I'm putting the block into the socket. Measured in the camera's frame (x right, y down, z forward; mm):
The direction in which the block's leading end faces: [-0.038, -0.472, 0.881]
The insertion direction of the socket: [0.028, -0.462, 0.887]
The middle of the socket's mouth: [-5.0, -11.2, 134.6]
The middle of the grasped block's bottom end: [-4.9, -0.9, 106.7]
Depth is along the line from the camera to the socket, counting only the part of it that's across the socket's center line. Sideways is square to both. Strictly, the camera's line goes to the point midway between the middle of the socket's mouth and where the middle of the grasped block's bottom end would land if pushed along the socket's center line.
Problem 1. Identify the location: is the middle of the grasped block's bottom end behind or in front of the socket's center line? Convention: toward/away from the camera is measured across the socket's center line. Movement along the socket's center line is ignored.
In front

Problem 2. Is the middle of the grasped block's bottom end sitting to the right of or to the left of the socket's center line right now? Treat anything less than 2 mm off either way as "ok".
ok

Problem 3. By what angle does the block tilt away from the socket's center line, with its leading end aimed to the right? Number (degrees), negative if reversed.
-4
